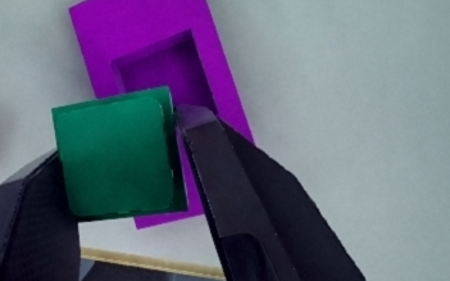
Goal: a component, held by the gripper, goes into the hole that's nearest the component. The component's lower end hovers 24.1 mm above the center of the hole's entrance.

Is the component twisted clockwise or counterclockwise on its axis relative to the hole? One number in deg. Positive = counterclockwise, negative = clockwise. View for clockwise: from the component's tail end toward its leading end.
-8
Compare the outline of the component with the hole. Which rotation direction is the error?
Clockwise
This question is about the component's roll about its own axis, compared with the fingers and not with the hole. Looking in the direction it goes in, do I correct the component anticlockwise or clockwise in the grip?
anticlockwise
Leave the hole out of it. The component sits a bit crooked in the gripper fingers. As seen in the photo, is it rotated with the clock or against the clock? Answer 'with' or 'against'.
with
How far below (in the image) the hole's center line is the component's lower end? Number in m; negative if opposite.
+0.023
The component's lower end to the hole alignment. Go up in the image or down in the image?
Up
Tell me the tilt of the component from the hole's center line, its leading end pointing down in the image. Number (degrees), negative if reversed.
+1
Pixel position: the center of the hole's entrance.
[161, 86]
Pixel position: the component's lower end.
[128, 153]
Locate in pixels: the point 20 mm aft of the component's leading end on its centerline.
[115, 157]
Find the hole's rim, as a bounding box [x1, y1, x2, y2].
[109, 28, 219, 140]
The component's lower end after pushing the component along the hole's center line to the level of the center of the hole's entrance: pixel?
[143, 148]
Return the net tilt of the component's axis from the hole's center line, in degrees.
5°
